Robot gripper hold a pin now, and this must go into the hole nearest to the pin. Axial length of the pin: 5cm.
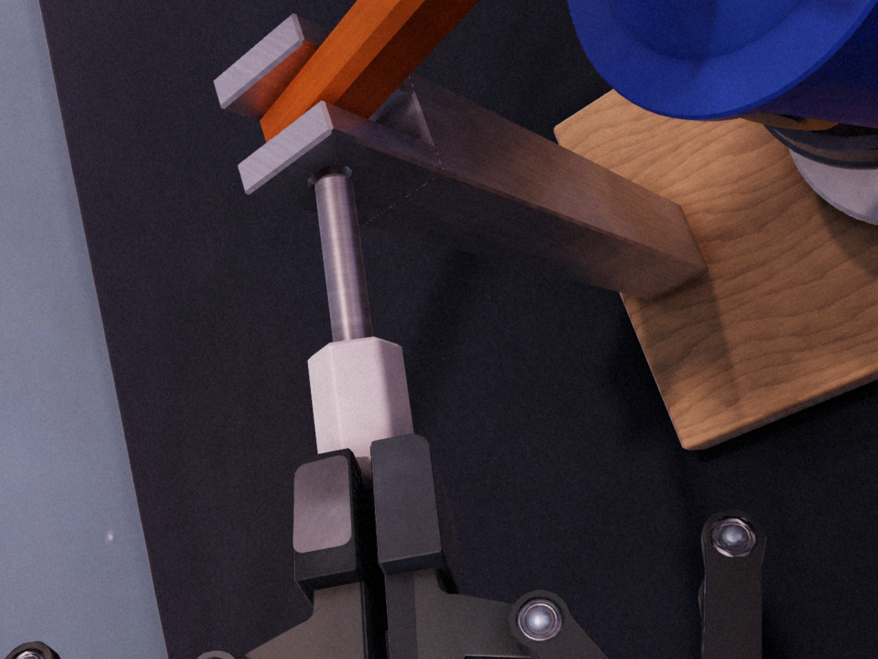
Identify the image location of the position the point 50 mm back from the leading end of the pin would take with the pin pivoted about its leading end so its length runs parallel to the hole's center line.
(428, 483)

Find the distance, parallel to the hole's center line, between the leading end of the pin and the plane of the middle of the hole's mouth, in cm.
0.36 cm

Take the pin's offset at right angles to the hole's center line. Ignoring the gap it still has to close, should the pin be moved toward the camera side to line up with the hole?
No

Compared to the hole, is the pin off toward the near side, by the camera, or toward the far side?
Toward the near side, 5.6 mm.

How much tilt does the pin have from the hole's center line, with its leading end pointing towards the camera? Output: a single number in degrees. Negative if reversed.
1

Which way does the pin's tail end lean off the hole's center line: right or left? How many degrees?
Left, 9°

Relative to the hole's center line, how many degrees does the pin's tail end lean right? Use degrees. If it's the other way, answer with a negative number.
-9

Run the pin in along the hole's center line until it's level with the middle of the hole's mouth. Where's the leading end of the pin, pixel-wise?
(327, 160)

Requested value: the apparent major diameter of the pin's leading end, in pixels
38 px

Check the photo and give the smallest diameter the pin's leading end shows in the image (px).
17 px

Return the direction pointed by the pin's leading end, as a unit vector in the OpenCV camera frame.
[-0.14, -0.95, 0.29]

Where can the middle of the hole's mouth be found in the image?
(329, 176)
